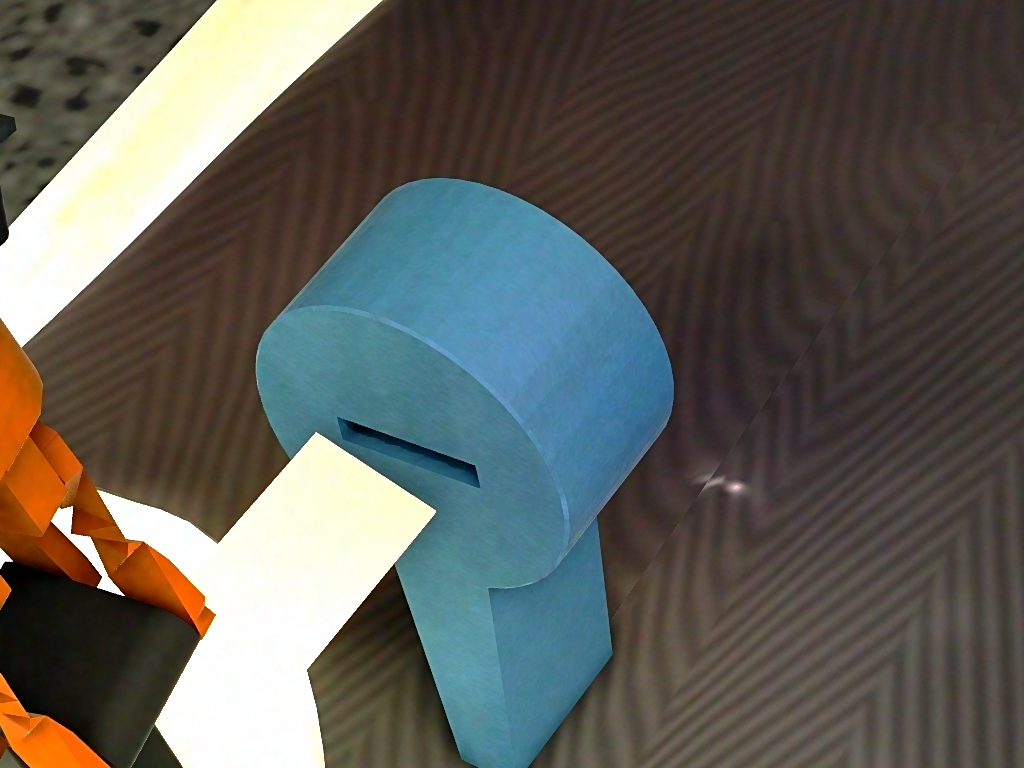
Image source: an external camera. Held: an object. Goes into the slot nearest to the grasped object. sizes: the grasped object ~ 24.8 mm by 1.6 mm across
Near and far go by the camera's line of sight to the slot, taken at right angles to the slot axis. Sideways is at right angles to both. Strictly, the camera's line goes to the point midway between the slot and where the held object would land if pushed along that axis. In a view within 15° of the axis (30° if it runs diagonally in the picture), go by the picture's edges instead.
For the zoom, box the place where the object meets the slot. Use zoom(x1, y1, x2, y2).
zoom(150, 288, 630, 768)
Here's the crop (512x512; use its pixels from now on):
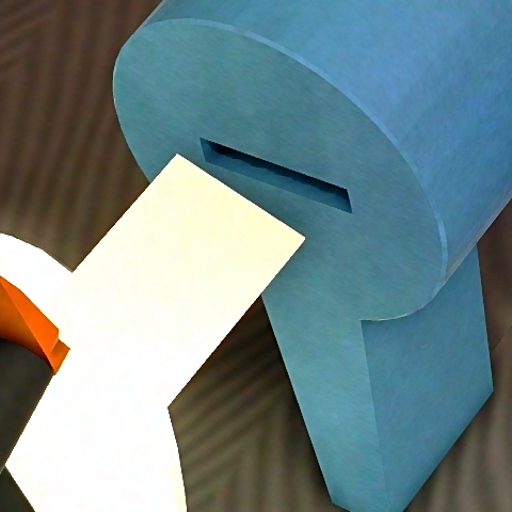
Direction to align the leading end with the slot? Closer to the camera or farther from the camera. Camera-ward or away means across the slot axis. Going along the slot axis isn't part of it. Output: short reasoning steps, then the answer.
Leading end at (240, 197), slot at (275, 175)
Gap along the axis ≈ 5.1 mm
Pushed straight in, it lands at (258, 176)
Its miss has a component of 11.8 px farther from the camera
Scale that way ≈ 3.22 px/mm
Offset = 11.8 / 3.22 = 3.7 mm
Answer: closer
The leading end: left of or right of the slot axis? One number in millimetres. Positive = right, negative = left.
-2.0
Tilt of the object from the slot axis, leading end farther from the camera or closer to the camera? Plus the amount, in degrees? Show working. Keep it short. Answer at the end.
If it were straight, the object would be seen about 59° from end-on
It's seen about 52° from end-on
Its rear end leans 59 - 52 = 7° closer to the camera, so its leading end points farther from the camera
Answer: farther, 7°
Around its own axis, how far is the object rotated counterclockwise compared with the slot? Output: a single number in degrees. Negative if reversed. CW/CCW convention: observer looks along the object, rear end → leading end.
-24
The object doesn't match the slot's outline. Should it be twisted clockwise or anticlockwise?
anticlockwise
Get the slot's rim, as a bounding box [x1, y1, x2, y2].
[199, 136, 352, 214]
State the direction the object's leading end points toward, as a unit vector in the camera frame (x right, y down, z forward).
[0.49, -0.59, 0.65]
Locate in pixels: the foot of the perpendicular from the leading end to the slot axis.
(257, 196)
